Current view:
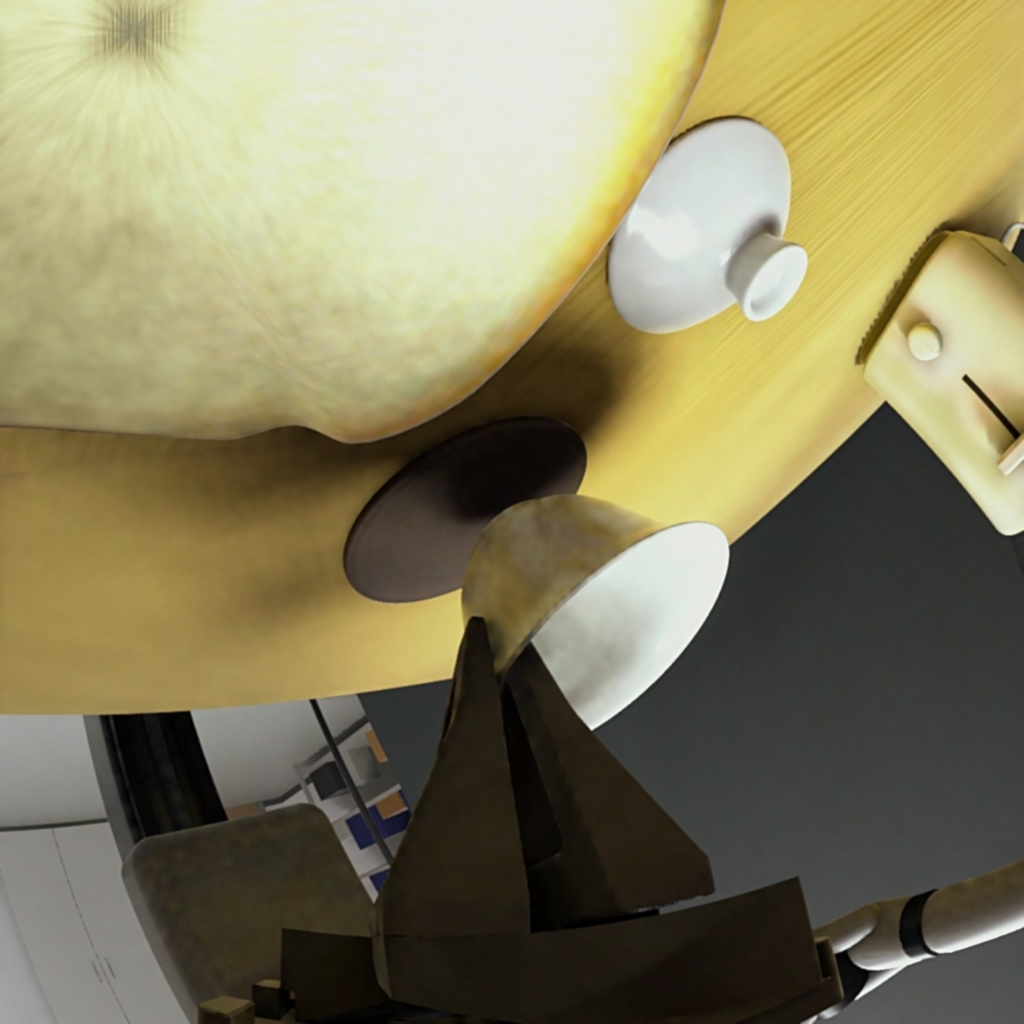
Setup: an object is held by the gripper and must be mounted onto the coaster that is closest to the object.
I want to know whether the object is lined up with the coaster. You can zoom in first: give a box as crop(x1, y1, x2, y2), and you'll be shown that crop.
crop(200, 280, 830, 910)
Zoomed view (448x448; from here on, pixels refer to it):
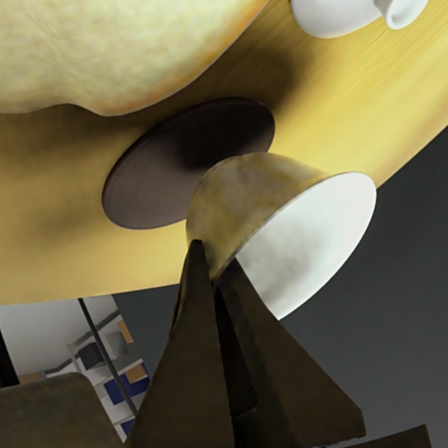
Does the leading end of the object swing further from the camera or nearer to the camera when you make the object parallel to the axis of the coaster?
Nearer
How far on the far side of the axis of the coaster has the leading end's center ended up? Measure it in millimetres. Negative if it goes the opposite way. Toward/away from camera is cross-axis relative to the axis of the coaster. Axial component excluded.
-10.4
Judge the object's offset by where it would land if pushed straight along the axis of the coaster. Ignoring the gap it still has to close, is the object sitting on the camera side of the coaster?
Yes
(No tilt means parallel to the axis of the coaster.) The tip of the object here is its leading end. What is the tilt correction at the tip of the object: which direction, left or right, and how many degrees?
Right, 7.0°
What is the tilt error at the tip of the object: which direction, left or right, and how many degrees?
Left, 7.0°
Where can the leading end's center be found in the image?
(225,188)
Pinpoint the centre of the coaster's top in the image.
(195,175)
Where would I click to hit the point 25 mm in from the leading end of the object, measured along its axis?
(257,223)
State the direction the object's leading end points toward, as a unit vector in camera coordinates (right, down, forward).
[-0.53, -0.54, 0.65]
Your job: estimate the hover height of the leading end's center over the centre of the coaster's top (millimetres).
19.7 mm
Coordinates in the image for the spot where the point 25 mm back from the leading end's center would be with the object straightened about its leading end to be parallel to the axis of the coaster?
(254,232)
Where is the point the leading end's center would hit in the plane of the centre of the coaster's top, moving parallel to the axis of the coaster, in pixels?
(204,157)
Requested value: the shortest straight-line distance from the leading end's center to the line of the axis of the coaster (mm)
13.6 mm
